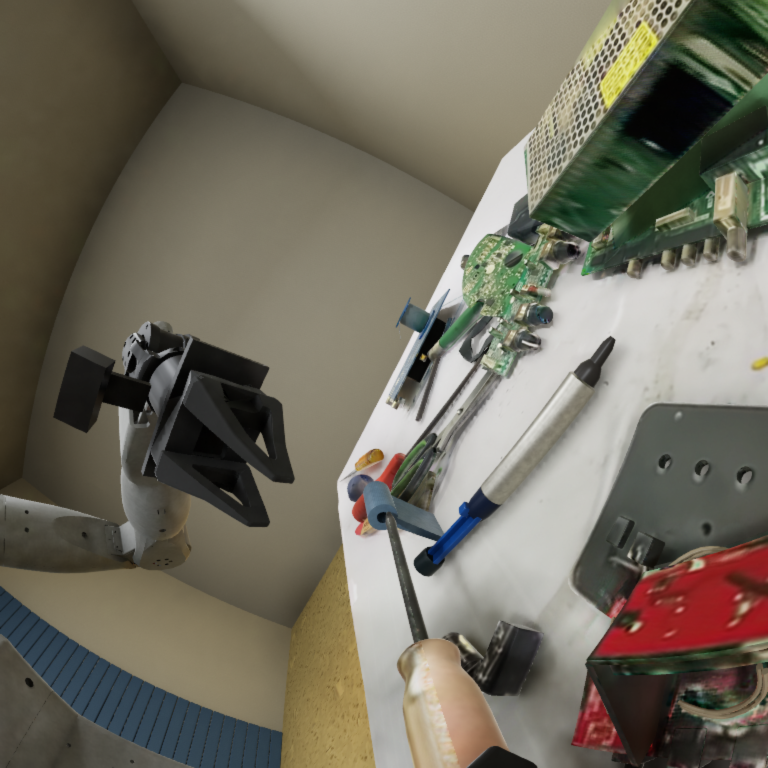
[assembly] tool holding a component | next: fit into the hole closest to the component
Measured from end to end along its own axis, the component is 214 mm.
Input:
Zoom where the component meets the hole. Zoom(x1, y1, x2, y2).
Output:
zoom(340, 500, 440, 600)
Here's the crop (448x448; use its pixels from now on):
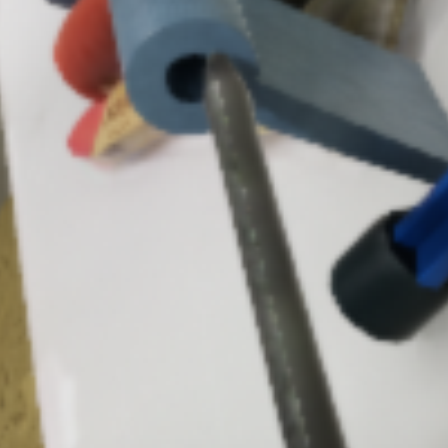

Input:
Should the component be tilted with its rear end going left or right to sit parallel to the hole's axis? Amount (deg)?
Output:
0 degrees
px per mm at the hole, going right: 6.9
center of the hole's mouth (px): (193, 78)
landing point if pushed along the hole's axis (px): (216, 59)
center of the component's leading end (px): (217, 61)
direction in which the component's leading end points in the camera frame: [-0.11, -0.12, 0.99]

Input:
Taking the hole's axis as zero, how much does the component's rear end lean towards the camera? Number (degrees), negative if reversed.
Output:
1

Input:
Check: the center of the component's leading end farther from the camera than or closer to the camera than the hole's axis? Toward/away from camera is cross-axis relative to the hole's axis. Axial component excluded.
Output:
closer

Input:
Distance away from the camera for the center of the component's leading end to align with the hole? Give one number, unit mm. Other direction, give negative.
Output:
1.9
